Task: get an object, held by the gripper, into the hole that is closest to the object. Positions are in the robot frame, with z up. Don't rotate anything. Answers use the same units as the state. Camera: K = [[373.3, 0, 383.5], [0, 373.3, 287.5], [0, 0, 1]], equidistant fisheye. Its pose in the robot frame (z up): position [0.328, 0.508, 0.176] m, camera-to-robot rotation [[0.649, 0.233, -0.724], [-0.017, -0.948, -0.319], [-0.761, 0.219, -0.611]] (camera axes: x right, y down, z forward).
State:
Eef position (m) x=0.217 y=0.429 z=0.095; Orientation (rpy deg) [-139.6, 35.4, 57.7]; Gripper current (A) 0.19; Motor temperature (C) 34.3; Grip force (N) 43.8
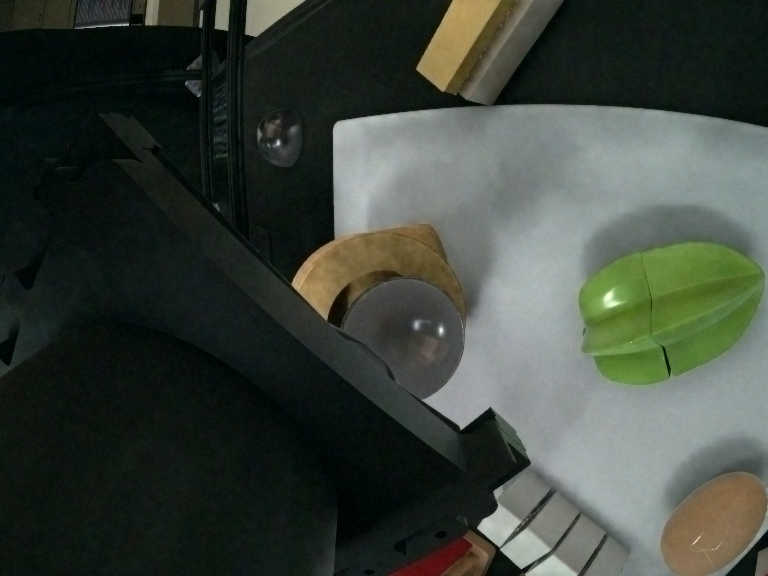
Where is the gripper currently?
x=0.217 y=0.429 z=0.095

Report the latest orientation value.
[-139.6, 35.4, 57.7]
